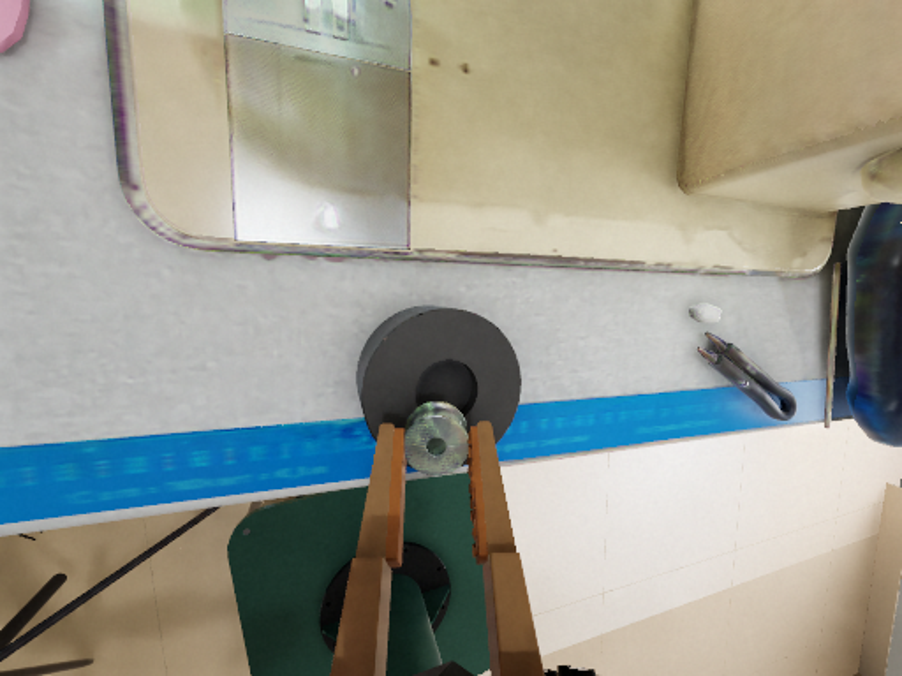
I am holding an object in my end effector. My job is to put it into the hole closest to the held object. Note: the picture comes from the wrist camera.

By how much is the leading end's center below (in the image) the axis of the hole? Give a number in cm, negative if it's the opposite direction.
+0.7

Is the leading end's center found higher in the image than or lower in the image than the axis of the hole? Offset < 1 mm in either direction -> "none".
Lower

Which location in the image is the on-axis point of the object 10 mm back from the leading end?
(436,445)

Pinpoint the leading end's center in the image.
(436,429)

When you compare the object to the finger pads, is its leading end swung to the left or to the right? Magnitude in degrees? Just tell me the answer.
0.0 degrees

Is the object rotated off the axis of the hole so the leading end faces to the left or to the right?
Right

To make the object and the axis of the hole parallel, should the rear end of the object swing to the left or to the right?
Right

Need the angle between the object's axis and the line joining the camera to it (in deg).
28.4 degrees

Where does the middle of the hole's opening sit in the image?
(447,392)

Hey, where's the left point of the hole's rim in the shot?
(414,394)

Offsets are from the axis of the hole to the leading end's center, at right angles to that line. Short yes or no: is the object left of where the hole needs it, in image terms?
Yes

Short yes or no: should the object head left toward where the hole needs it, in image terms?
No

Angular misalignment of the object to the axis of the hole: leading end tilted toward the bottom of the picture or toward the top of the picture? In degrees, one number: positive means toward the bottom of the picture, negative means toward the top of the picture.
-7.1

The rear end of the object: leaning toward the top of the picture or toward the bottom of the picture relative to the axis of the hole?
Down

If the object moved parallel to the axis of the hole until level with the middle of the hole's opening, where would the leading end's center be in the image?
(423,412)

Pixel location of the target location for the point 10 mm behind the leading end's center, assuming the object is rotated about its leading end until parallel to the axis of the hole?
(444,441)

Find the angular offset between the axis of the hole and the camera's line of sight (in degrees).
23.2 degrees
